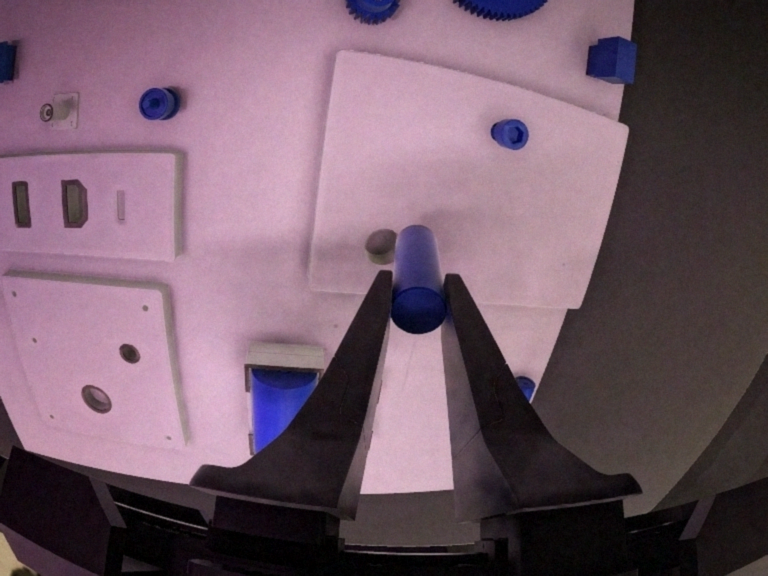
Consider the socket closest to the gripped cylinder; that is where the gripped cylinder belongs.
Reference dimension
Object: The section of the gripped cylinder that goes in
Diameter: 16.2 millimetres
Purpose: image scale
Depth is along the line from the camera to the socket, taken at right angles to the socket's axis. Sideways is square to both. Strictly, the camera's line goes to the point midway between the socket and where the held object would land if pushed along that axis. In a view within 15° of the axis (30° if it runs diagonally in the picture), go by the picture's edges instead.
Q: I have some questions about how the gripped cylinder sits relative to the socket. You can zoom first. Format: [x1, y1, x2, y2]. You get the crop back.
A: [330, 140, 540, 350]
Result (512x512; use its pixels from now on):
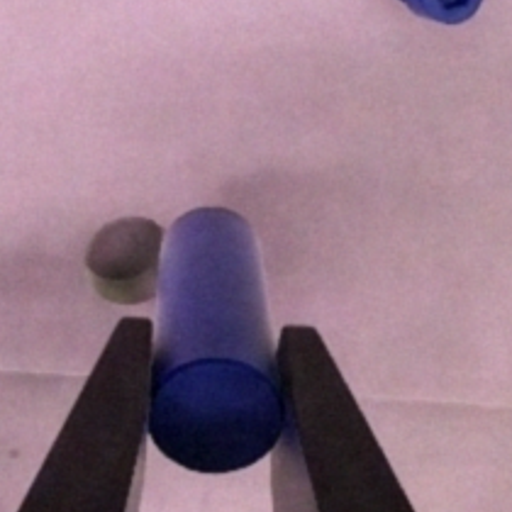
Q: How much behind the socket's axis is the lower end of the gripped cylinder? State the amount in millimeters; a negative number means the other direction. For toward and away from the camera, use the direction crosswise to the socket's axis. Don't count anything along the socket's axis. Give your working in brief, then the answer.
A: Leading end at [211, 252], socket at [130, 261]
Gap along the axis ≈ 20.0 mm
Pushed straight in, it lands at [185, 218]
Its miss has a component of 8.2 px toward the viewer
Scale that way ≈ 5.2 px/mm
Offset = 8.2 / 5.2 = 1.6 mm
Answer: -1.6
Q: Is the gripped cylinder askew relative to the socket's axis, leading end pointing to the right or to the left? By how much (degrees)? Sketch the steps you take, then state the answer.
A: Leading end at [211, 252]
30 mm back along its center line: [212, 338]
If it were straight, that would be at [262, 321]
The difference has a component of 51.9 px to the left
At about 7.48 px/mm, that's 51.9 / 7.48 = 6.9 mm
Its tail end leans asin(6.9 / 30) = 13° that way, so its leading end points to the right
Answer: right, 13°
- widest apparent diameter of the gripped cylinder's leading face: 100 px
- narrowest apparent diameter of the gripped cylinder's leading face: 91 px
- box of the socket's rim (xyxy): [84, 217, 176, 304]
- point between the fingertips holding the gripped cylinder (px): [202, 343]
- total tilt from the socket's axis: 14°
